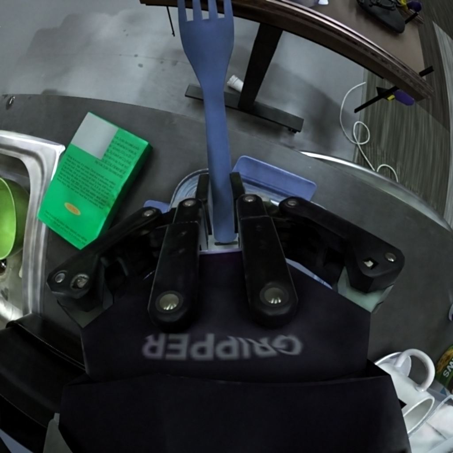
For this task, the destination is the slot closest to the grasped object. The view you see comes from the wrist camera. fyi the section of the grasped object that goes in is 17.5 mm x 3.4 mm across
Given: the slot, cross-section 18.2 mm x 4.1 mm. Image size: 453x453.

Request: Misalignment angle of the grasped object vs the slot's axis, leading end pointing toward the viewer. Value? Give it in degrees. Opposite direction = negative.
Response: 1
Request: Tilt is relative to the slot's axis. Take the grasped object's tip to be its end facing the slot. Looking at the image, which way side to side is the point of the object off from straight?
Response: Right
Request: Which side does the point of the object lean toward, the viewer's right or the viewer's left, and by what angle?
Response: The viewer's right, 3°
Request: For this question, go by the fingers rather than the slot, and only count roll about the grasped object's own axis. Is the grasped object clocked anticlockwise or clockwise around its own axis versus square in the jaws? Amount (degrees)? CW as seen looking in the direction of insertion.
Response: 0 degrees
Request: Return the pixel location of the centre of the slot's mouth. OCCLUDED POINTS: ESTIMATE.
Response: (226, 243)
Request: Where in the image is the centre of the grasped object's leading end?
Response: (226, 242)
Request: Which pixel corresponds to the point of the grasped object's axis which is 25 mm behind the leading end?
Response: (223, 215)
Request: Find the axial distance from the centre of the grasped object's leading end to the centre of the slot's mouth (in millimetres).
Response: 3
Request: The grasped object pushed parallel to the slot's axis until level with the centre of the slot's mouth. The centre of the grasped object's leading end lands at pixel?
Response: (226, 244)
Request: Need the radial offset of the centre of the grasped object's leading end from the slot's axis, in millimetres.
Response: 2
